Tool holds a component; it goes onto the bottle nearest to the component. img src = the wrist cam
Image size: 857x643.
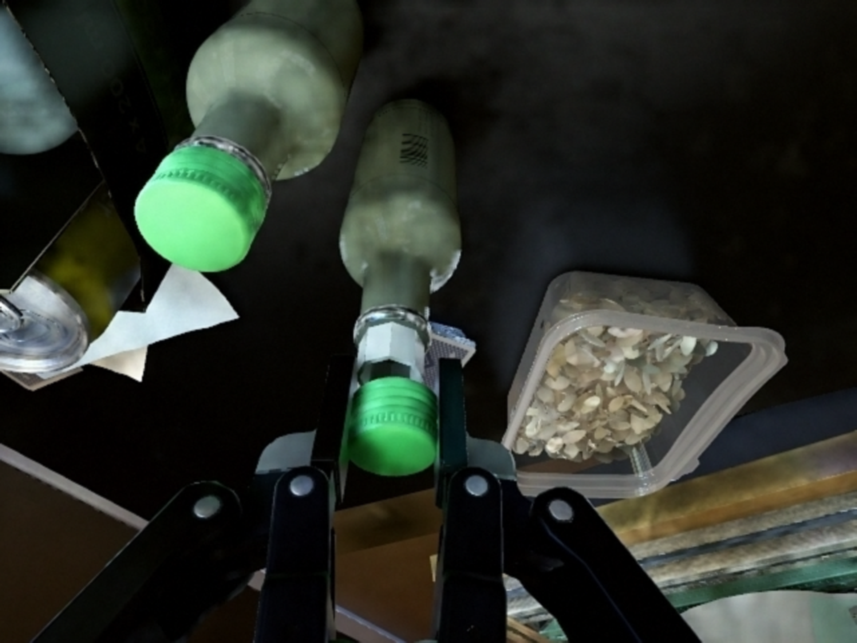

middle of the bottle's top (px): [388, 378]
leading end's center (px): [395, 402]
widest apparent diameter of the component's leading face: 88 px
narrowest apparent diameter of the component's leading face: 54 px
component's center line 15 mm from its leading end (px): [393, 447]
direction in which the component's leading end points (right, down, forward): [-0.01, -0.69, 0.72]
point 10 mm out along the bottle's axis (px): [386, 405]
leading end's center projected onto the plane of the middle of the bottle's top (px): [397, 379]

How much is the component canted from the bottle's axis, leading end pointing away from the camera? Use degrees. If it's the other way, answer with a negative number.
0.2
